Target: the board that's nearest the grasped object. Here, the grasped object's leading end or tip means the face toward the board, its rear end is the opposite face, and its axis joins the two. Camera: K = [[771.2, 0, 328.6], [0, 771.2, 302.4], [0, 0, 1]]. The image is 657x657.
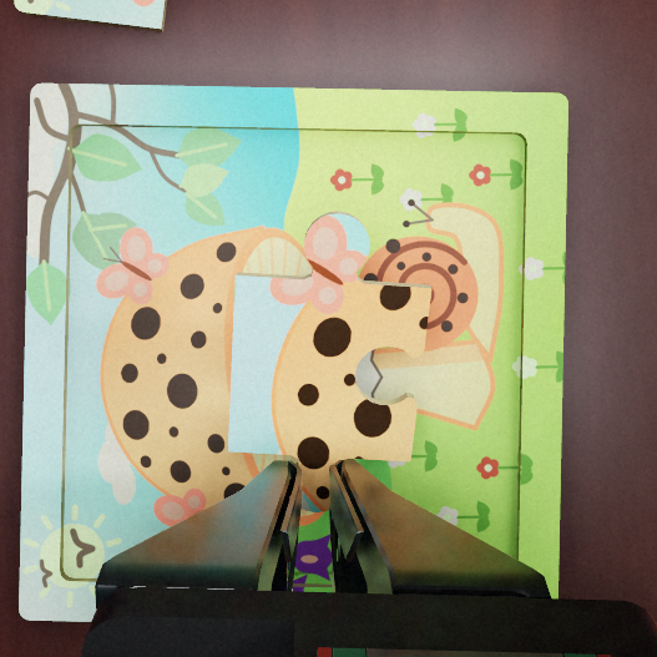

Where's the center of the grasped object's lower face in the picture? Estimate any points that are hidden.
(326, 368)
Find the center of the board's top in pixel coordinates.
(293, 356)
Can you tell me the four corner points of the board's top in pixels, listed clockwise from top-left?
(71, 124), (526, 133), (517, 590), (61, 579)
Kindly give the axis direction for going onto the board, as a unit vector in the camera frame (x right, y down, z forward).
[0.01, 0.00, 1.00]
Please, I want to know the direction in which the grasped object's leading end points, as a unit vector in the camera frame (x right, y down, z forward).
[-0.03, -0.31, 0.95]
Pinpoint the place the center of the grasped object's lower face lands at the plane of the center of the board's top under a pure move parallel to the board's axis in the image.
(328, 356)
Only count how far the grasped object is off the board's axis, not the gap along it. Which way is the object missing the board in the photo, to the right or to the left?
It's missing it to the right.
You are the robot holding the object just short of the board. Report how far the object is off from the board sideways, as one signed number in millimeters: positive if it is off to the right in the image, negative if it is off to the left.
+9.4 mm
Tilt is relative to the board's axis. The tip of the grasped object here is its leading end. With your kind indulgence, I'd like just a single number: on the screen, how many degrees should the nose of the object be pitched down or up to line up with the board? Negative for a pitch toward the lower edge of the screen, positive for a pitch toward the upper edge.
-18.1°
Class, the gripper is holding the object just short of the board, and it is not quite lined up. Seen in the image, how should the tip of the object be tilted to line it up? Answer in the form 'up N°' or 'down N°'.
down 18.1°
